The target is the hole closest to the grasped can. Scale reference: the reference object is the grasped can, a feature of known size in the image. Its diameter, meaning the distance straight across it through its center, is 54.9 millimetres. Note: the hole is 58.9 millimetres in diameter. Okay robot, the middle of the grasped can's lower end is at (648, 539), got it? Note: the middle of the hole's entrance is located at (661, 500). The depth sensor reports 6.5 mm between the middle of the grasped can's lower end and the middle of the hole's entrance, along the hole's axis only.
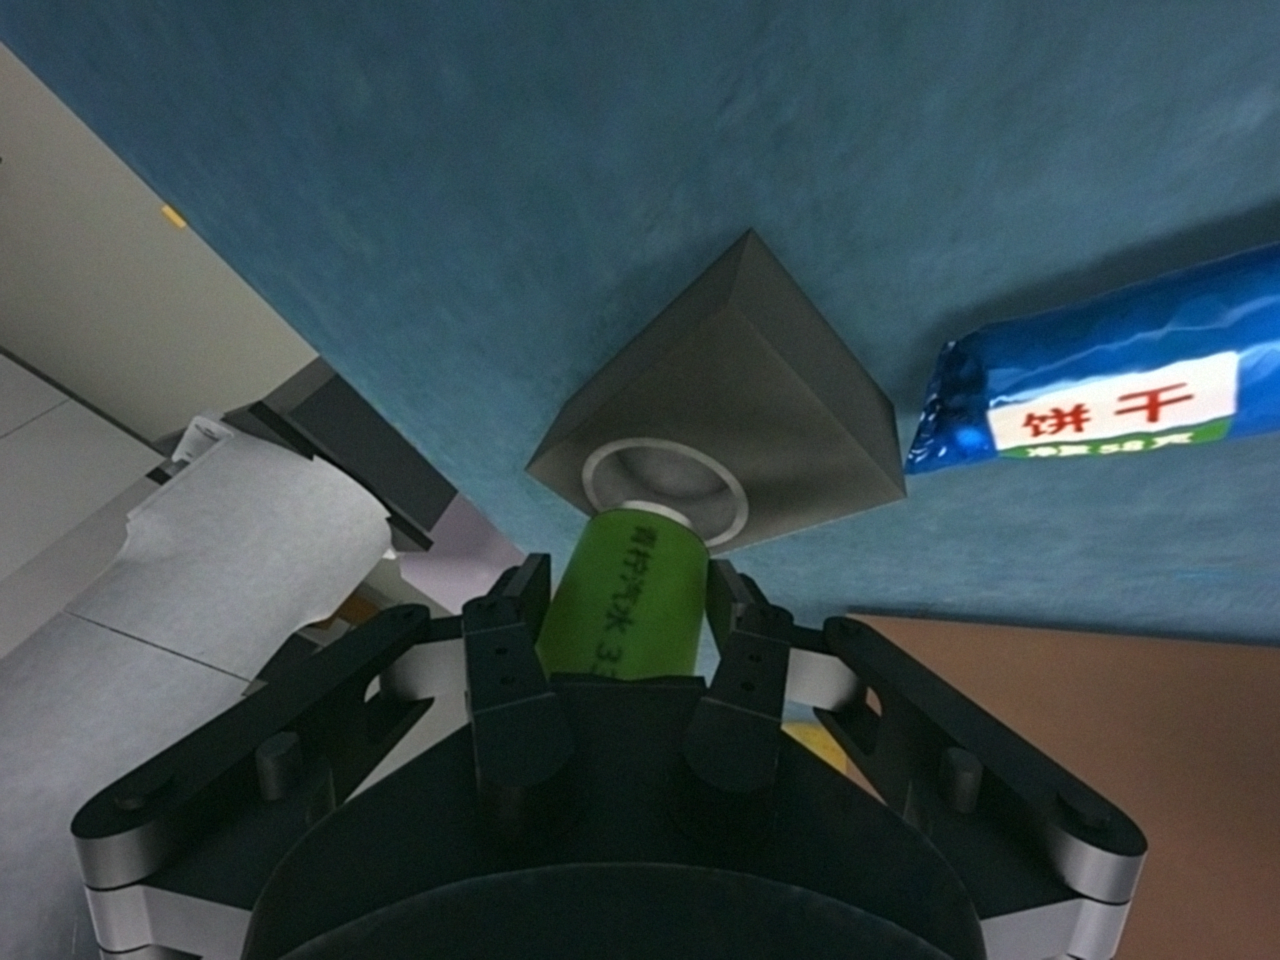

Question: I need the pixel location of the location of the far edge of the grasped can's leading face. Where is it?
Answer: (639, 568)
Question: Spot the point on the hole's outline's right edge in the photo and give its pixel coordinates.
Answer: (733, 523)
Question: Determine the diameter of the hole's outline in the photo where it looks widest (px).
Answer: 150
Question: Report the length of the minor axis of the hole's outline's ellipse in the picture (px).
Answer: 90
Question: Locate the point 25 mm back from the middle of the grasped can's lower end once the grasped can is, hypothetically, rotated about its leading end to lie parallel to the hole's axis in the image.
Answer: (632, 592)
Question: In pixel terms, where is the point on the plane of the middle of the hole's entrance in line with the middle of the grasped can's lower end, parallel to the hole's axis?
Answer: (652, 527)
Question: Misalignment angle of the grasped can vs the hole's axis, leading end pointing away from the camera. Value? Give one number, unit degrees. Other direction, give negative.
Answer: 5
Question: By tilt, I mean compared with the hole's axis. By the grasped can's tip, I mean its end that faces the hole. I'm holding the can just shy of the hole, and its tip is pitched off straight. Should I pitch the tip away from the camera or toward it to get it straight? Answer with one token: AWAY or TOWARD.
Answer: TOWARD
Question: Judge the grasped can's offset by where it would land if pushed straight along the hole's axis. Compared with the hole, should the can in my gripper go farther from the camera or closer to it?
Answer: It should go closer to the camera.
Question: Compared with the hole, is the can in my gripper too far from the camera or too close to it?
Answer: It's too far from the camera.
